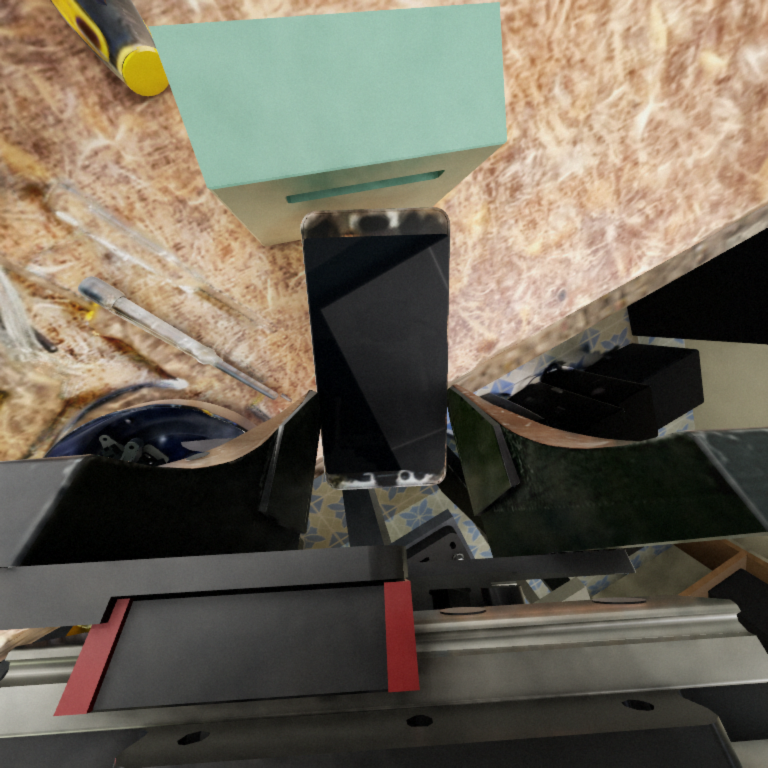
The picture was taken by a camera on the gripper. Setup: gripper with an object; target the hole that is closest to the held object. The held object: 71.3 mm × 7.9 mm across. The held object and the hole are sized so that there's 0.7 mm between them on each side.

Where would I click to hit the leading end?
(375, 210)
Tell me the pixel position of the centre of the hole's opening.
(367, 186)
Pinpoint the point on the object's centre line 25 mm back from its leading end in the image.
(377, 267)
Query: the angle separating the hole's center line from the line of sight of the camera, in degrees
73
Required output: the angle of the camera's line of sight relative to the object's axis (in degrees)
71
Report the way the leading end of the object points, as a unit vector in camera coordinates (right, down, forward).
[-0.04, -0.97, -0.23]
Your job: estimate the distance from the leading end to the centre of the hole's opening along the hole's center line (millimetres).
8.6
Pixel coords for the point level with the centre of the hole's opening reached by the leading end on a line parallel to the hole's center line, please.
(371, 190)
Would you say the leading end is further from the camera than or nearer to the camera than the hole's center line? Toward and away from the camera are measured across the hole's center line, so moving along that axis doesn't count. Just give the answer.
further
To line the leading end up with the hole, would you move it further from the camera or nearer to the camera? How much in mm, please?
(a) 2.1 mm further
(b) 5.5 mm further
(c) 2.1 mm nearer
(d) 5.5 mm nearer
d
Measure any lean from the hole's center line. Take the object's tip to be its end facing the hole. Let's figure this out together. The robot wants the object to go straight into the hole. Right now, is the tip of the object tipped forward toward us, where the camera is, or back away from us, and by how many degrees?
Back away from us, 6 degrees.
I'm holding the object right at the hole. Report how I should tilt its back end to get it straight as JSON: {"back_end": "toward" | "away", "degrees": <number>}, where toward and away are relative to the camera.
{"back_end": "away", "degrees": 6}
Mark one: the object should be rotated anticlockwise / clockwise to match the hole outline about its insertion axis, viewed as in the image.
clockwise
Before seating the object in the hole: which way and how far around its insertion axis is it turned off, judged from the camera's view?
counterclockwise 11°
